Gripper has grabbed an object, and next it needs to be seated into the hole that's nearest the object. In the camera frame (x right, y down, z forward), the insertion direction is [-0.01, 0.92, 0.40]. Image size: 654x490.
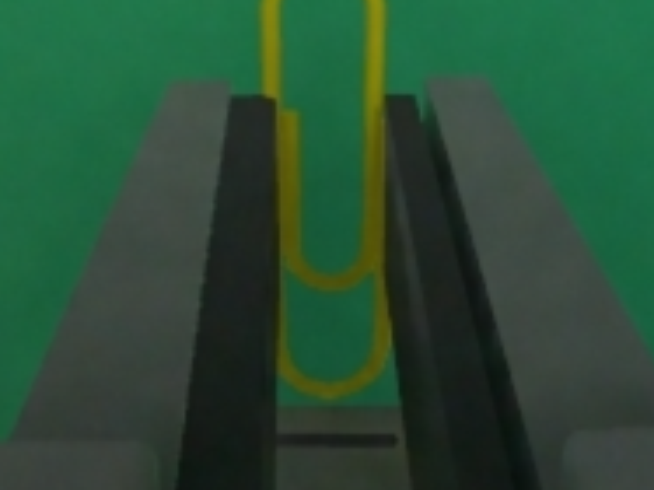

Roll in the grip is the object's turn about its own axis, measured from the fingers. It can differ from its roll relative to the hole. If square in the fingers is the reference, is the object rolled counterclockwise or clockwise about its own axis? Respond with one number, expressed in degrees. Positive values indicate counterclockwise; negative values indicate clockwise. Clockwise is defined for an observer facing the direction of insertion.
-2

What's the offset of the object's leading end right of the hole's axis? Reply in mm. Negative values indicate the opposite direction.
-0.3

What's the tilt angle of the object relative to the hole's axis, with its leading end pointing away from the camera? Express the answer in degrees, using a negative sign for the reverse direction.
1

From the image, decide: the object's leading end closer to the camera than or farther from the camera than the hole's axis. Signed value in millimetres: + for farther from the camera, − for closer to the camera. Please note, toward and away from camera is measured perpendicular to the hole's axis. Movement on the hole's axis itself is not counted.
2.8
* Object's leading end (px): [329, 398]
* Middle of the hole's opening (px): [332, 440]
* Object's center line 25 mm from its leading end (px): [330, 61]
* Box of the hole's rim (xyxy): [266, 433, 399, 446]
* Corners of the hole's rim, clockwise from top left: [267, 433], [397, 433], [399, 446], [266, 446]
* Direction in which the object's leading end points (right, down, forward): [0.00, 0.91, 0.41]
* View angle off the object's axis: 59 degrees
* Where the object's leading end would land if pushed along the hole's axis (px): [328, 419]
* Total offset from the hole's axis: 2.8 mm
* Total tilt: 1 degree
